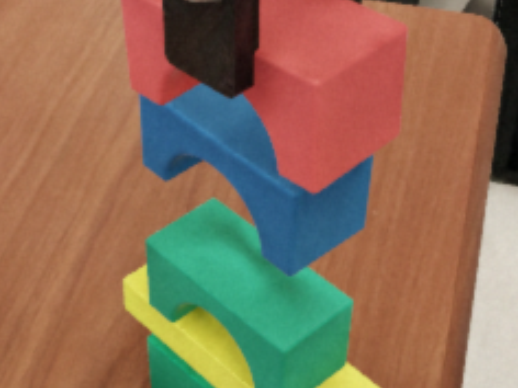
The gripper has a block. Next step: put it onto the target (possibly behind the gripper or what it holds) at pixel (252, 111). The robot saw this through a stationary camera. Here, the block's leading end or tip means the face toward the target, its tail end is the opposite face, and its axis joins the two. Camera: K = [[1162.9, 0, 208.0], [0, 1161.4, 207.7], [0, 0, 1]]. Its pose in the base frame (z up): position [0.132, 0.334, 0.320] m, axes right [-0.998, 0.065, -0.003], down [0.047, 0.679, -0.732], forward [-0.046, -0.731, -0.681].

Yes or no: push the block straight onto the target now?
No. Tilt the block's tail end 2° right and 2° closer to the camera, pivoting on its leading end. Turn it 3° clockwise, as seen from its tail end. Move the block 22.7 mm farther from the camera. Then guide it straight on.
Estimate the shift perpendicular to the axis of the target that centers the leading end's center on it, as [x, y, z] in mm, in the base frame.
[-0.7, -22.7, 0.0]
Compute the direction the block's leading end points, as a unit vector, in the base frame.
[-0.04, 0.05, -1.00]
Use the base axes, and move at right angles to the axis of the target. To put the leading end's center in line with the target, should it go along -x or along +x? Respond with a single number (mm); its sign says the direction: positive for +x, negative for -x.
-0.7
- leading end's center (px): (260, 112)
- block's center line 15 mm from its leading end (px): (259, 57)
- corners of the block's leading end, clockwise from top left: (128, 89), (215, 40), (402, 136), (315, 197)
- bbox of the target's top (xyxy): [135, 39, 378, 195]
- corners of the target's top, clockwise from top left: (135, 81), (216, 39), (378, 143), (295, 195)
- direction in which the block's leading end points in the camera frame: [0.04, 0.76, 0.65]
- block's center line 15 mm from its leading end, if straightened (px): (262, 59)
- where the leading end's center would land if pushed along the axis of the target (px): (258, 169)
